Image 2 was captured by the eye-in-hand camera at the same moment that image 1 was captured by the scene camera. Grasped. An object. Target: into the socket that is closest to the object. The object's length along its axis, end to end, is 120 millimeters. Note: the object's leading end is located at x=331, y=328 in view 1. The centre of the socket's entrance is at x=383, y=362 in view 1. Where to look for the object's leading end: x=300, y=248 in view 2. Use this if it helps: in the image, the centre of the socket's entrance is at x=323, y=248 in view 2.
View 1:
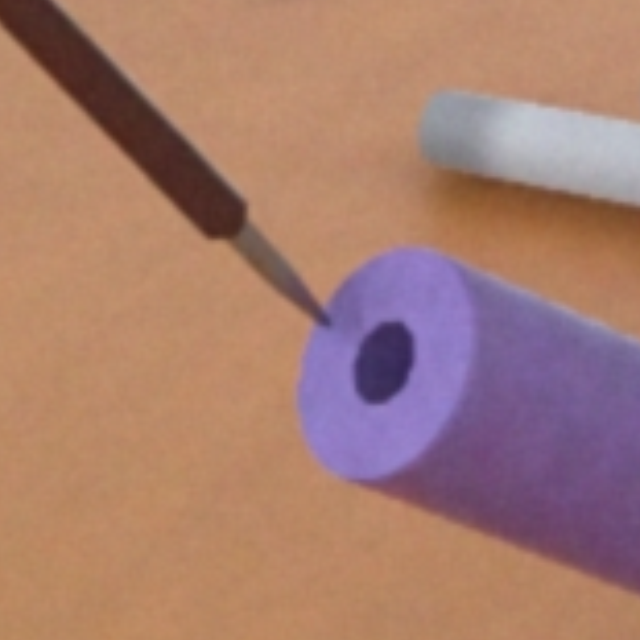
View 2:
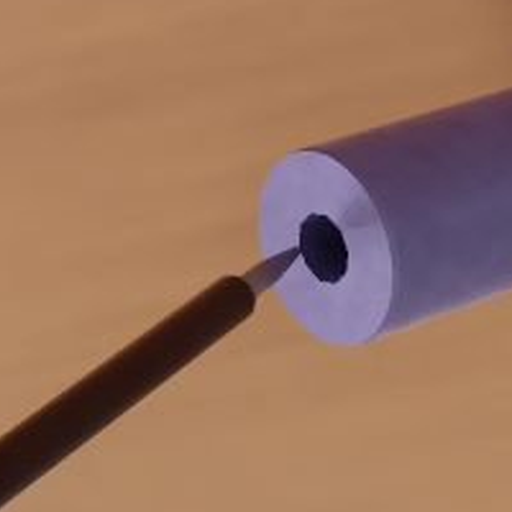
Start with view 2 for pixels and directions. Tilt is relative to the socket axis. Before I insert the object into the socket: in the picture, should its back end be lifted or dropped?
Lifted

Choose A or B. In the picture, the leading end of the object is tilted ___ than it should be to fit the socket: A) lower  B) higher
B

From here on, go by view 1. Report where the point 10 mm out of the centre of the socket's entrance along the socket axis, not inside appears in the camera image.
x=283, y=320

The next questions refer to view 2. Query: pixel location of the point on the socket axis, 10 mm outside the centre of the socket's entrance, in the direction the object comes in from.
x=233, y=277

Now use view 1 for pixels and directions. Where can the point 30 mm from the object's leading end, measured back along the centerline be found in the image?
x=60, y=46

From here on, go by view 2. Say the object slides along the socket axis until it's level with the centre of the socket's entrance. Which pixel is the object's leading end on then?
x=335, y=236

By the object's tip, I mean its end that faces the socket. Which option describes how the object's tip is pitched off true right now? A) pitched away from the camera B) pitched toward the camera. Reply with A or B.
A

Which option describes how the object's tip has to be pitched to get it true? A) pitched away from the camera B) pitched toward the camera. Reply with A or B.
B

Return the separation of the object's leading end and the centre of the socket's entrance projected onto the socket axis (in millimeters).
4.0 mm

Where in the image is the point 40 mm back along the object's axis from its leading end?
x=48, y=436

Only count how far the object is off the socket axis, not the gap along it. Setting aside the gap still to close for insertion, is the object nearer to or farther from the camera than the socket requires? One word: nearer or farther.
nearer

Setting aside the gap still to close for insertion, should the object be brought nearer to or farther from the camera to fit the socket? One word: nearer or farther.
farther

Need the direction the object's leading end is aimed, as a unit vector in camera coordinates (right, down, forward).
[0.51, -0.22, 0.83]

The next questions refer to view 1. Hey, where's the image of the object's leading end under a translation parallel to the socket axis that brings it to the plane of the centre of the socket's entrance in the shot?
x=370, y=345

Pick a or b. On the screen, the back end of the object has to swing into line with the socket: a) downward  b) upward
a

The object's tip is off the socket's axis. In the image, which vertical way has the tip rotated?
Down
